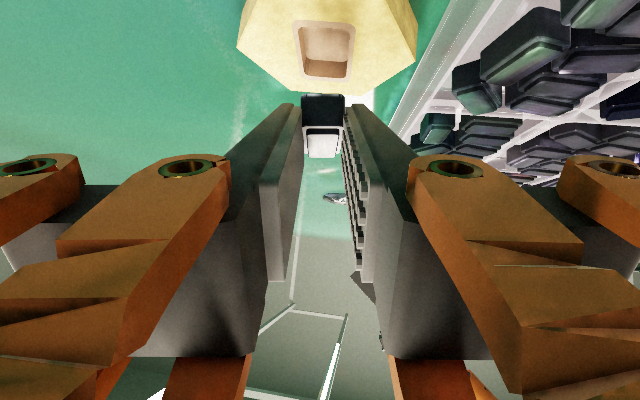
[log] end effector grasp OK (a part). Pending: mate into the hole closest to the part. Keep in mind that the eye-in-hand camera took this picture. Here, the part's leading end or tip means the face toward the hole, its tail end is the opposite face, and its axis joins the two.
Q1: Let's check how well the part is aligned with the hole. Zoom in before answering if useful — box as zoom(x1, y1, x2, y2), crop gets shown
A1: zoom(230, 0, 460, 230)
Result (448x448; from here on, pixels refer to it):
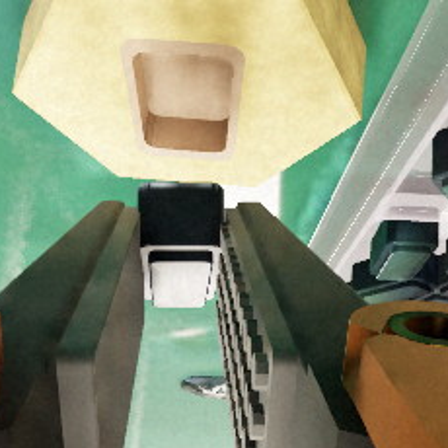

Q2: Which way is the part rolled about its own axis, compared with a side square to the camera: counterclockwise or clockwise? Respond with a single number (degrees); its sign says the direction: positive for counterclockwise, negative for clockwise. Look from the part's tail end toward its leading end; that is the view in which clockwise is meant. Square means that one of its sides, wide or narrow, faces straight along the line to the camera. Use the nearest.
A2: -1

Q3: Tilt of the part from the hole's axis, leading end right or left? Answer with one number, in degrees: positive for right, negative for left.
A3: -6

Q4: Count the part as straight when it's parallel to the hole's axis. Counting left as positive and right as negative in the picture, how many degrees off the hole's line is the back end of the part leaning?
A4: -6°

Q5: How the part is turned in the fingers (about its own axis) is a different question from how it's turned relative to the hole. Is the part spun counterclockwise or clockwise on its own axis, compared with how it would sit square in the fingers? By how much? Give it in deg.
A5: clockwise, 1°

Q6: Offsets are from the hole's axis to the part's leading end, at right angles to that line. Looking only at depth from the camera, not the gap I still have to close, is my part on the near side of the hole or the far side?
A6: It's on the near side.

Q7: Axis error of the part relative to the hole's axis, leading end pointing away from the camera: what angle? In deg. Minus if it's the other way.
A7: 2

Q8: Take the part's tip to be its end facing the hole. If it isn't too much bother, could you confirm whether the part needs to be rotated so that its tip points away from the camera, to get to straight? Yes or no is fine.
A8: No

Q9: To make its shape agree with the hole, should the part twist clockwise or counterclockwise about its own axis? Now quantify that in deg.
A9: counterclockwise, 3°

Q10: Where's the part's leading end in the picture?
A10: [179, 218]

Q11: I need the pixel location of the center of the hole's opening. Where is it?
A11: [184, 108]

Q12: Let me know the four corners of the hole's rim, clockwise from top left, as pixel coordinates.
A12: [130, 50], [234, 58], [225, 153], [145, 147]

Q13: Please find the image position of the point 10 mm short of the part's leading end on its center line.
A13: [179, 270]

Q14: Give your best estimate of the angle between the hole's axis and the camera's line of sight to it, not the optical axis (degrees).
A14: 57°

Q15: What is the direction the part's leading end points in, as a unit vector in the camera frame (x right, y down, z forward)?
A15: [0.00, -0.98, 0.18]

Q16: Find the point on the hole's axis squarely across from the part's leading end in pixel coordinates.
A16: [170, 230]
